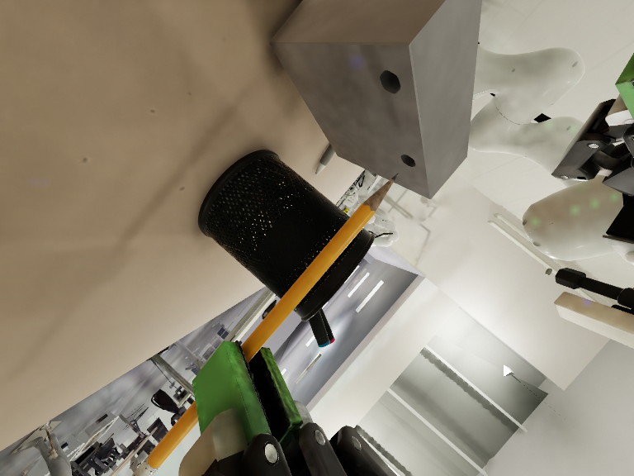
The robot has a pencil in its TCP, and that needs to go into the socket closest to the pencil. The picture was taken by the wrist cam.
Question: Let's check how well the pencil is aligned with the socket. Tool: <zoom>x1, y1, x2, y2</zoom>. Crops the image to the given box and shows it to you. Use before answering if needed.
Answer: <zoom>330, 140, 430, 240</zoom>
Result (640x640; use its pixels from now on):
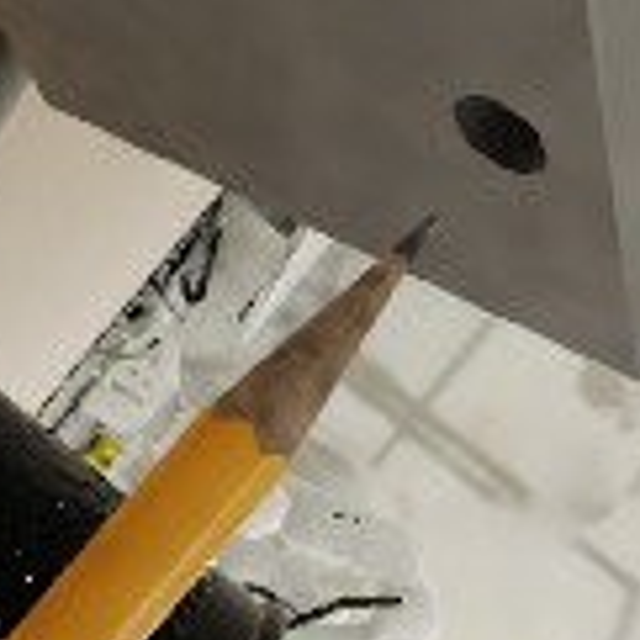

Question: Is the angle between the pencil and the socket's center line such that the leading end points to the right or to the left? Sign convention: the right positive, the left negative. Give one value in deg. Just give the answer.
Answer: 0

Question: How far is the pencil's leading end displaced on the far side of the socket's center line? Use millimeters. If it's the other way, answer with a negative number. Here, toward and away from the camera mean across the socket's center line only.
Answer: -3

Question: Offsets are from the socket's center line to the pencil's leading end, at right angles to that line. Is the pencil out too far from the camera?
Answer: No

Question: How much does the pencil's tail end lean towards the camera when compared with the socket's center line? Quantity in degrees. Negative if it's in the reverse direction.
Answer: 0

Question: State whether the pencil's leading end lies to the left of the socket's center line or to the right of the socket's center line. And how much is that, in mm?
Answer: 0 mm
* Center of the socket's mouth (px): (499, 135)
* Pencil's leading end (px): (434, 217)
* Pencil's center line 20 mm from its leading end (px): (242, 442)
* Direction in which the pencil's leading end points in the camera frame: [0.65, -0.76, -0.02]
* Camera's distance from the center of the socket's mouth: 11.3 cm
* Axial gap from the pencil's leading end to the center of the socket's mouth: 8 mm
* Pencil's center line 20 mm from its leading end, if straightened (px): (243, 443)
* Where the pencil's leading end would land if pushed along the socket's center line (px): (514, 122)
